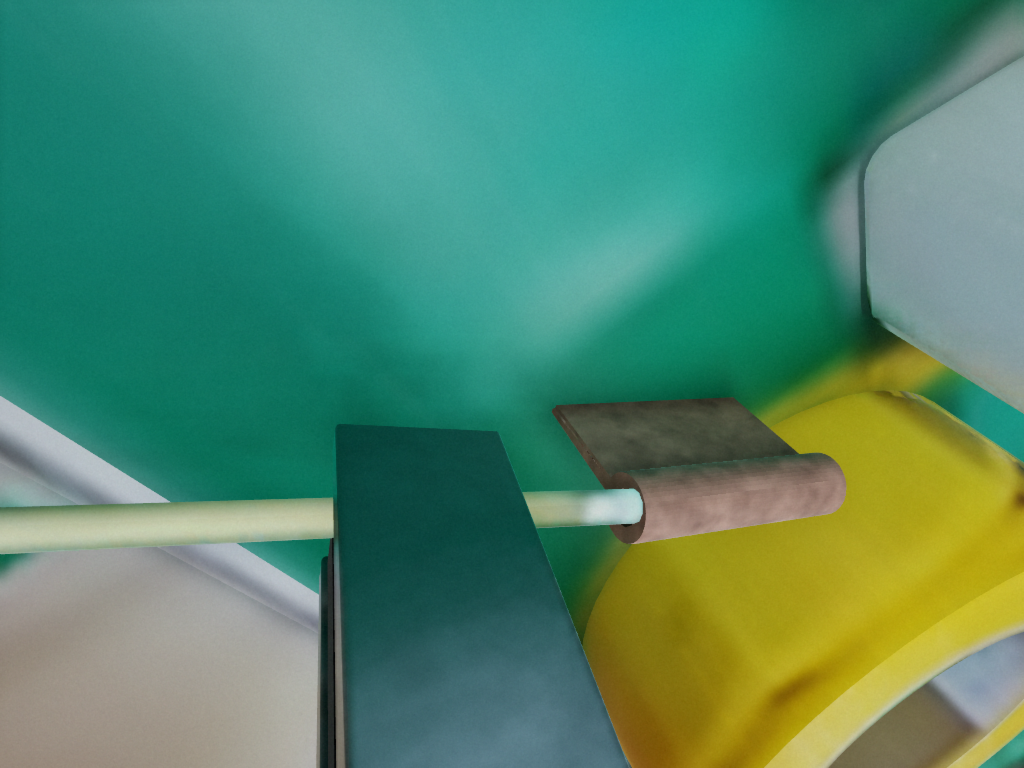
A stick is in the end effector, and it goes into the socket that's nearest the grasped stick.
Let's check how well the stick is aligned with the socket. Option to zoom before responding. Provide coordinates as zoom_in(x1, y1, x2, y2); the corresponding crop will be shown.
zoom_in(540, 400, 770, 630)
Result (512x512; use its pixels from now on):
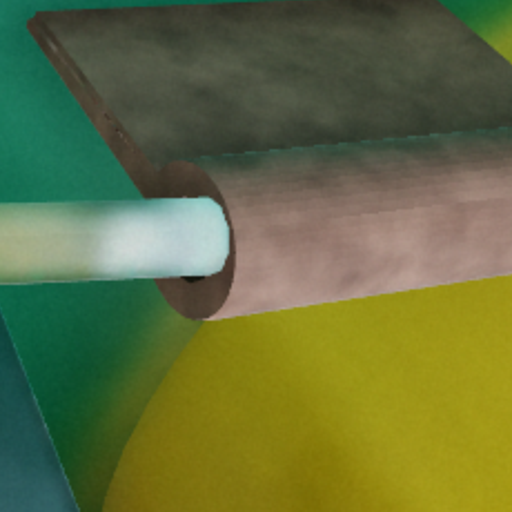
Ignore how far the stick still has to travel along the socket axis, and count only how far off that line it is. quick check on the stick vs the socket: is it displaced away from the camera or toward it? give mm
toward the camera, 5.1 mm
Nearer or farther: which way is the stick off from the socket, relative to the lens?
Nearer
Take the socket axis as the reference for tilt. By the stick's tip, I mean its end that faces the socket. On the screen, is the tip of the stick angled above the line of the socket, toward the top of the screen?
No
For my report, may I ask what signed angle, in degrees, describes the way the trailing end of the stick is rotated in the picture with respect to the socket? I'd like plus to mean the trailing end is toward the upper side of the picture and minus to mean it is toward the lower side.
+4°
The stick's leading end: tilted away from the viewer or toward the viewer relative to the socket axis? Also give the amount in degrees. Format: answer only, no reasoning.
5° toward
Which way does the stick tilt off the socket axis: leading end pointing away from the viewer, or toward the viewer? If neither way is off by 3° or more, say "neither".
Toward
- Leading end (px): (209, 236)
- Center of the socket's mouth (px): (187, 239)
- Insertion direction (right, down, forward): [0.90, -0.03, 0.44]
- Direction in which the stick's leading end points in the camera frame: [0.94, 0.03, 0.34]
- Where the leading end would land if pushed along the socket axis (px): (227, 233)
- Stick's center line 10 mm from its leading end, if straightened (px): (87, 251)
